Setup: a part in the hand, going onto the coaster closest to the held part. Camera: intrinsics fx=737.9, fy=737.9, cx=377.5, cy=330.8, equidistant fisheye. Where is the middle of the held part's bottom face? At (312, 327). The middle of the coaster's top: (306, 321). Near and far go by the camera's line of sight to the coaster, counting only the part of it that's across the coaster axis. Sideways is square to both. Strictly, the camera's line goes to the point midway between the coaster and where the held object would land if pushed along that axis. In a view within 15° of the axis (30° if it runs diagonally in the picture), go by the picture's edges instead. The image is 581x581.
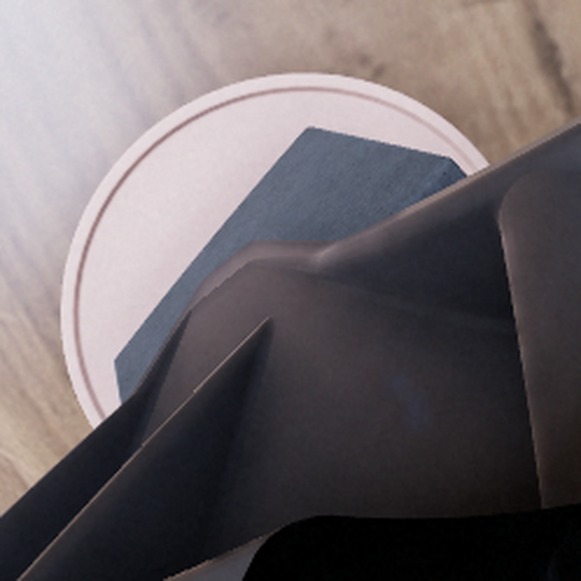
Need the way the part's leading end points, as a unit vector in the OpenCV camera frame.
[-0.38, -0.32, 0.87]
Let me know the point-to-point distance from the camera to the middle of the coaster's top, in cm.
14.3 cm
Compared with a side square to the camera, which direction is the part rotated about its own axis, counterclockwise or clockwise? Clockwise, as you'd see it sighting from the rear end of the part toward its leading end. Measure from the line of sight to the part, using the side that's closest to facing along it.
counterclockwise
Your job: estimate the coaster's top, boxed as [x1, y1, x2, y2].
[76, 87, 516, 519]
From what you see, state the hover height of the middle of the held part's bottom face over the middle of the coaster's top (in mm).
7 mm
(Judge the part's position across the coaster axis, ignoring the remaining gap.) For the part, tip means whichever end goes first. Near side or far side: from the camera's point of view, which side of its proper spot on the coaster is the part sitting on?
Near side
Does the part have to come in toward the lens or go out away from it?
out
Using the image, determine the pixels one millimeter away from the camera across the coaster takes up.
4.9
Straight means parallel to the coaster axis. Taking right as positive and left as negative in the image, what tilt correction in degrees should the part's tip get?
6°
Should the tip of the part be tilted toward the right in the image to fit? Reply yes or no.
yes
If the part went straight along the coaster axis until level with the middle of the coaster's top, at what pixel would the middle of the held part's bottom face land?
(306, 317)
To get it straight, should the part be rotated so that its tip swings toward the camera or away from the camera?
Away from the camera
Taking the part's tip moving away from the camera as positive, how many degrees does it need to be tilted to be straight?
6°
